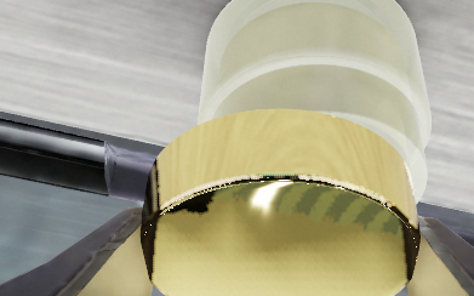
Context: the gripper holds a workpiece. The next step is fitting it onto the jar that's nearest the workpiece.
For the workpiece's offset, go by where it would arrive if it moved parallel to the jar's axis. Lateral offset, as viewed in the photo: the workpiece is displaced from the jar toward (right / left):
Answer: Left

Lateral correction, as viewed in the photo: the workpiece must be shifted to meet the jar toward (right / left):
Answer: Right

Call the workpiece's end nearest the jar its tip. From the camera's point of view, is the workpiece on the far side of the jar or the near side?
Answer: The near side

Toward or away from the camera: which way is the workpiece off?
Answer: Toward the camera

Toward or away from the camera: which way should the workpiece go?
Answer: Away from the camera
